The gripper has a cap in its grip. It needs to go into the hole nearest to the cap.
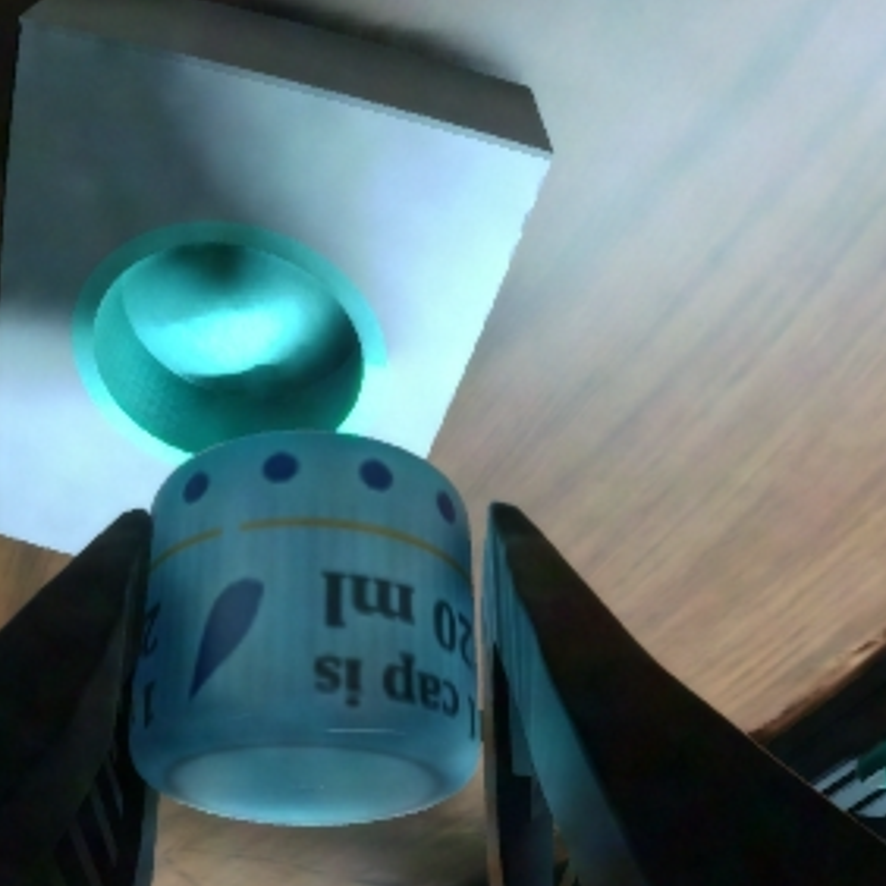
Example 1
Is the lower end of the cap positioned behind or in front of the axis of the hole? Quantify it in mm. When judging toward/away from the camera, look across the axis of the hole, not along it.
4 mm in front

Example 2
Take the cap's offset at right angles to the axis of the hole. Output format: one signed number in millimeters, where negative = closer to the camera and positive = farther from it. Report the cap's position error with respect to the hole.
-4

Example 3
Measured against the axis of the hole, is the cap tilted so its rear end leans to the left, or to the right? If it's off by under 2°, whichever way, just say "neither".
Right

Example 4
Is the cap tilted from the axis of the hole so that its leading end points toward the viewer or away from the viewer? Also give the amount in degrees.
8.0° toward

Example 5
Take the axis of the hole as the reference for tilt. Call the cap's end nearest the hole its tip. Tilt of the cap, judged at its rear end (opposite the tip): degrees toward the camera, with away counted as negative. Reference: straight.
-8.0°

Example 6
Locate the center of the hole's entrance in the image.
(225, 362)

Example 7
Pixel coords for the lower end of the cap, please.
(309, 522)

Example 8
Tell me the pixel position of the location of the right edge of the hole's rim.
(361, 389)

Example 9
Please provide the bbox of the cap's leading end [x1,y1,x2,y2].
[152, 421, 466, 598]

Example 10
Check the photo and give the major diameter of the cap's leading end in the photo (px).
315

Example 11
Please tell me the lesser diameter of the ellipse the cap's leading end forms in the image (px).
175

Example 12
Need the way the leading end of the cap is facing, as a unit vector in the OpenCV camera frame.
[0.01, -0.65, 0.76]

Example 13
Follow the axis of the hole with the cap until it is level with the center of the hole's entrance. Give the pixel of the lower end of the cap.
(328, 360)

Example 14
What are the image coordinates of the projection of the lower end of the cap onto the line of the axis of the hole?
(184, 520)

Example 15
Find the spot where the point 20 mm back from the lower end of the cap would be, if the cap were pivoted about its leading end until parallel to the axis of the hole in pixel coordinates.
(290, 675)
